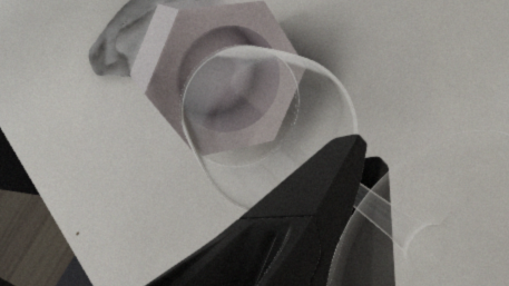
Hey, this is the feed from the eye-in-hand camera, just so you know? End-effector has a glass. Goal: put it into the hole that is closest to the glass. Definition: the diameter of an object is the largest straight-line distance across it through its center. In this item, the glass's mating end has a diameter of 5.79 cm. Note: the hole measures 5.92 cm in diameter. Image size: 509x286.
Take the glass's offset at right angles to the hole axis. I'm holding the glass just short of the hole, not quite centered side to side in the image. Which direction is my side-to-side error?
Leftward.
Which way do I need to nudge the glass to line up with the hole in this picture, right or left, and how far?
Right, 14.2 mm
